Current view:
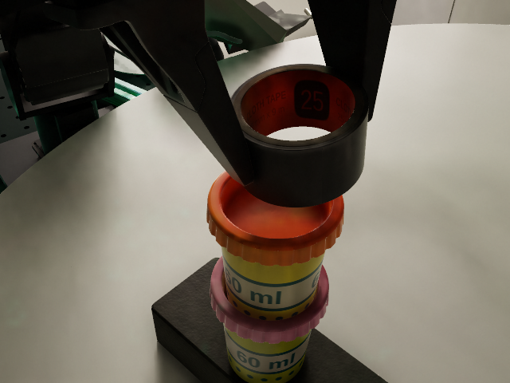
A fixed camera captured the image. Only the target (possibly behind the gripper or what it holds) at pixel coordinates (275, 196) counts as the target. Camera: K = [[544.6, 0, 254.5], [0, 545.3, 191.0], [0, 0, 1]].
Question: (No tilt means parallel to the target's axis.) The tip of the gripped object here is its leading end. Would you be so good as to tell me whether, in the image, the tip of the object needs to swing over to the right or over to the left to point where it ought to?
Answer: It needs to swing 6° over to the left.
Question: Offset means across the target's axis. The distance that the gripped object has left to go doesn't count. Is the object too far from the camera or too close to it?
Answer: Too far from the camera, by 7 mm.
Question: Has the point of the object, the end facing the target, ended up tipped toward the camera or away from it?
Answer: Away from it
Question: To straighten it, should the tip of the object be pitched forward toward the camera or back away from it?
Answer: The tip should be pitched forward toward the camera.
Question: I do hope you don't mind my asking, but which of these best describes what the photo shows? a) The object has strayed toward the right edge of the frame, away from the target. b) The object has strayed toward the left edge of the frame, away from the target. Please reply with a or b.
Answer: a
